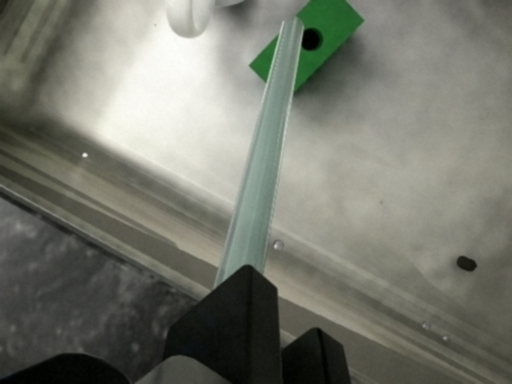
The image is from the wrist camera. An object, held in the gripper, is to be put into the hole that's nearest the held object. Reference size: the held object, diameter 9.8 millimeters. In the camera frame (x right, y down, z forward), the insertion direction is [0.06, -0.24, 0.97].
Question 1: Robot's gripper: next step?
Swing the object's back end 4° right and 19° up in the image, pivoting on its leading end. Shift the object 9 mm right and 6 mm down in the image. Then guide it straight in.
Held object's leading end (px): (292, 26)
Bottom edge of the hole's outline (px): (311, 51)
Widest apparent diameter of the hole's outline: 24 px
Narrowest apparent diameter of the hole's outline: 23 px
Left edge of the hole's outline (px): (299, 39)
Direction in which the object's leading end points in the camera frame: [0.12, -0.54, 0.83]
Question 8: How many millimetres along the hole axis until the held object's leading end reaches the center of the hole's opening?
Can't tell exactly from nearly end-on: probably 0 to 29 mm. A side view would settle it.
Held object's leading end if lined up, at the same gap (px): (313, 39)
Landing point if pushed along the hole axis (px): (292, 27)
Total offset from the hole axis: 11 mm
